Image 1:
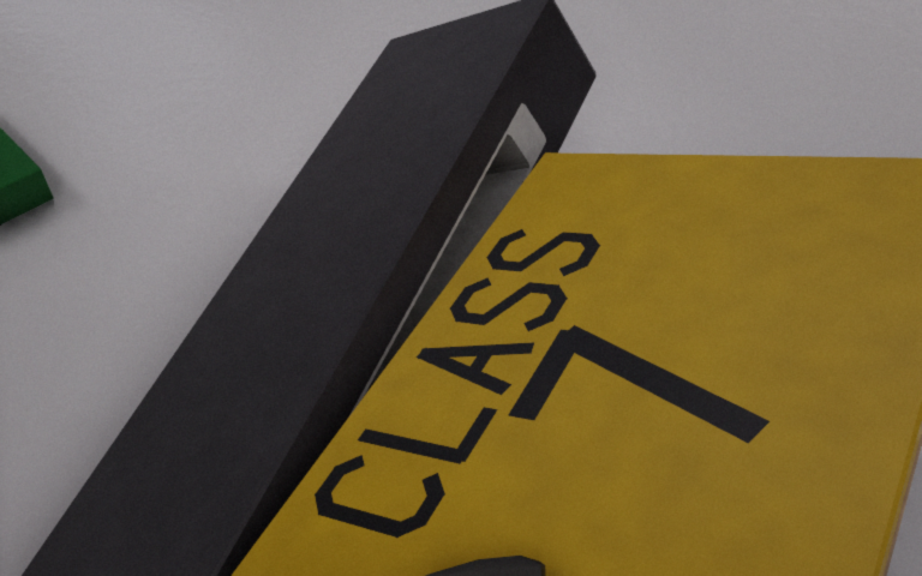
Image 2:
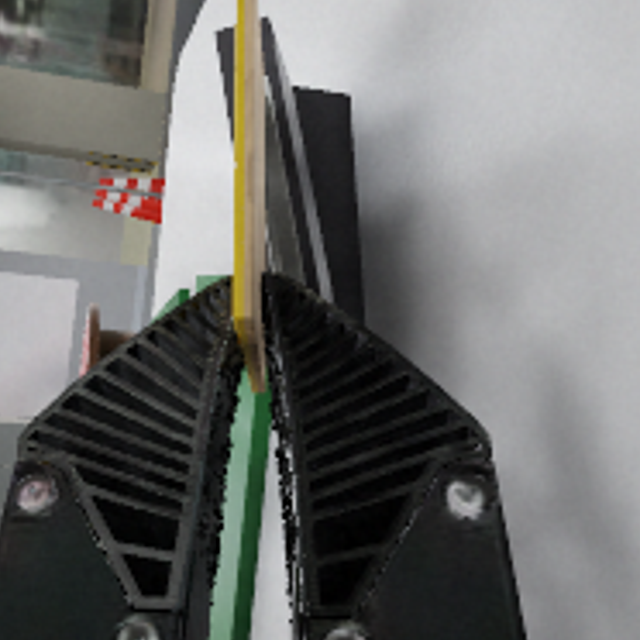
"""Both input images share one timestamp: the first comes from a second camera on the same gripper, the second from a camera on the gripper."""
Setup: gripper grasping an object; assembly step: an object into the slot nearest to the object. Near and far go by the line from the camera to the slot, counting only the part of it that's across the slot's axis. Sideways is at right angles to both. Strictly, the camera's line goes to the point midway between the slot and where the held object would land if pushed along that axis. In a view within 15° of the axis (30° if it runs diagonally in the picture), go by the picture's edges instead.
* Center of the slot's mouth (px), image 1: (395, 382)
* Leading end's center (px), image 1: (401, 359)
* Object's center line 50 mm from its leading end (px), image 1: (918, 443)
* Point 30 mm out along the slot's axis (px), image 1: (633, 385)
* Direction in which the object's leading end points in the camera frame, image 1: [-0.82, -0.09, 0.56]
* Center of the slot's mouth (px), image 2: (281, 235)
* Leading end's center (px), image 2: (258, 233)
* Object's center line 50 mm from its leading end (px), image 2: (244, 106)
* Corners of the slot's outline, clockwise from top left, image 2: (245, 100), (269, 94), (323, 394), (295, 399)
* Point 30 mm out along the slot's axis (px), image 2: (250, 172)
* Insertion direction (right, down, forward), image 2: [0.26, 0.33, 0.91]
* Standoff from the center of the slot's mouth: 4.3 mm
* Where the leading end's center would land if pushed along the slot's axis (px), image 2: (263, 240)
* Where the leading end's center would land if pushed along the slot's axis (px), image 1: (372, 359)
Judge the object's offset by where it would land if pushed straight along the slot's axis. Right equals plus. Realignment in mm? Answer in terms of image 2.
4.2 mm
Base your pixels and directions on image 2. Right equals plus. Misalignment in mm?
-4.2 mm
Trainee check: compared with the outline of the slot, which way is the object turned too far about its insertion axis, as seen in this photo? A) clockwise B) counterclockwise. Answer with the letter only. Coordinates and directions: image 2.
A
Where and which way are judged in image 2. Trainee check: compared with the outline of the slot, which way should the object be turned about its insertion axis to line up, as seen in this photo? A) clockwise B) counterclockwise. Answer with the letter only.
B
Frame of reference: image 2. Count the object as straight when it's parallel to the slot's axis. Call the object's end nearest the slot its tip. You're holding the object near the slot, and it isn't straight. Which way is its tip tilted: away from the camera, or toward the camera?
away
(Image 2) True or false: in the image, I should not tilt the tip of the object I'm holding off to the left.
True
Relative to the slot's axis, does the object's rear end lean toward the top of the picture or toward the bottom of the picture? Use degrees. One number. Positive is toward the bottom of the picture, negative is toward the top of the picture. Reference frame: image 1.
8
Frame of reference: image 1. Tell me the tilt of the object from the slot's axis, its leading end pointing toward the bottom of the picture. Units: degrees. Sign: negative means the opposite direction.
-8
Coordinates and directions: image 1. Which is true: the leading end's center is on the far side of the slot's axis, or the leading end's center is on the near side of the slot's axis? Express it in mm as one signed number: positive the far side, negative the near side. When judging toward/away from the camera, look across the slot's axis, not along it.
-3.5
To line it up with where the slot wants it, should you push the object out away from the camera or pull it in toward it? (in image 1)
Push out
